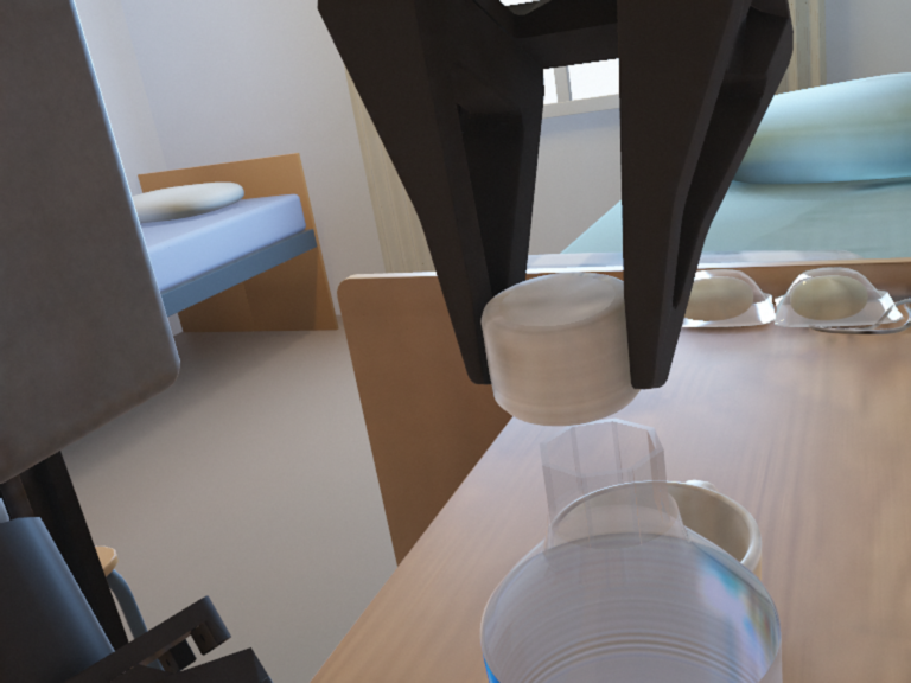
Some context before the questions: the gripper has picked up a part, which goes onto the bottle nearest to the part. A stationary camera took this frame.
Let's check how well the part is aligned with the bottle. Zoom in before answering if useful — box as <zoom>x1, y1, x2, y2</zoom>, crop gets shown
<zoom>410, 190, 710, 490</zoom>
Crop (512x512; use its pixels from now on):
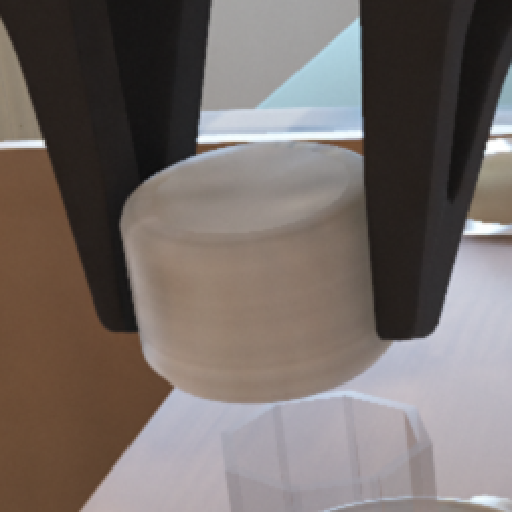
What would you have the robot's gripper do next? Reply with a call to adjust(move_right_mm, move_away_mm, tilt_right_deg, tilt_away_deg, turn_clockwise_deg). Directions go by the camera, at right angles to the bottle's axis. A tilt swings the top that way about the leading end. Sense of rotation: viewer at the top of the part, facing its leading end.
adjust(4.1, -6.0, 1, 7, 0)
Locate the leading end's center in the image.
(272, 341)
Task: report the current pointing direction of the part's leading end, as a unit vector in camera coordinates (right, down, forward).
[0.19, 0.88, 0.43]
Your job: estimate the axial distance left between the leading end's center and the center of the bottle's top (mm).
10
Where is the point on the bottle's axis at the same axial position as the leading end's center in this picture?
(312, 358)
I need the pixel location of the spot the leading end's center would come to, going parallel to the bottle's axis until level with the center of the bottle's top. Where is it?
(282, 417)
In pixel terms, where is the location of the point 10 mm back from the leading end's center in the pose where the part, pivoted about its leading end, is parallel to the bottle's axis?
(261, 259)
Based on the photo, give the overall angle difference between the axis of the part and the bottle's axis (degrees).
7
